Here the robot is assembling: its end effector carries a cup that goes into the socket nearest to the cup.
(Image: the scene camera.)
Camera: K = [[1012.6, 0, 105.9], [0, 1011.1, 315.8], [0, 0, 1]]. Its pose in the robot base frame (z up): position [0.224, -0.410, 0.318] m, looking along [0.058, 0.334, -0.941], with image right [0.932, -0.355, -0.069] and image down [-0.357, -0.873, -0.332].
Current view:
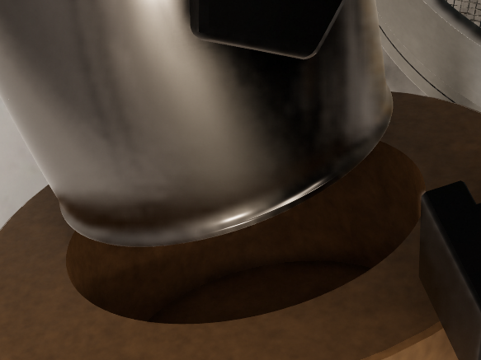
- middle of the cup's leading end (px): (220, 149)

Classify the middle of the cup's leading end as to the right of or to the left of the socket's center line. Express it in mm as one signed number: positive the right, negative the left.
-0.4
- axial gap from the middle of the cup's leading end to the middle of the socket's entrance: 13.8 mm
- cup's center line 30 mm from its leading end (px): (173, 13)

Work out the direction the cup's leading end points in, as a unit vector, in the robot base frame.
[0.08, -0.63, -0.77]
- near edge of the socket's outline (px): (262, 314)
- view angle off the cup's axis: 65 degrees

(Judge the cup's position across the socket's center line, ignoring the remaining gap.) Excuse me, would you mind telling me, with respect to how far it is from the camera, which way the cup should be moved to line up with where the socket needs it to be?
Nearer the camera

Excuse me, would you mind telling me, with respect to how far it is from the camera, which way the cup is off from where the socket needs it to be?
Too far from the camera
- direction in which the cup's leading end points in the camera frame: [0.35, 0.78, 0.52]
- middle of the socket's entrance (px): (238, 215)

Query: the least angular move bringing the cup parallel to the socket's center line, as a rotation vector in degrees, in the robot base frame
[1, 4, -3]
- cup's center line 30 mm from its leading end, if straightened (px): (186, 9)

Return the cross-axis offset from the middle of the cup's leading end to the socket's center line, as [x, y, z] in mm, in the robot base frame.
[-0.5, -2.9, 2.3]

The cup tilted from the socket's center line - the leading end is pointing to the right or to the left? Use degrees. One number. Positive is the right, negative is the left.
+5

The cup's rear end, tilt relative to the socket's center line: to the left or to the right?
left
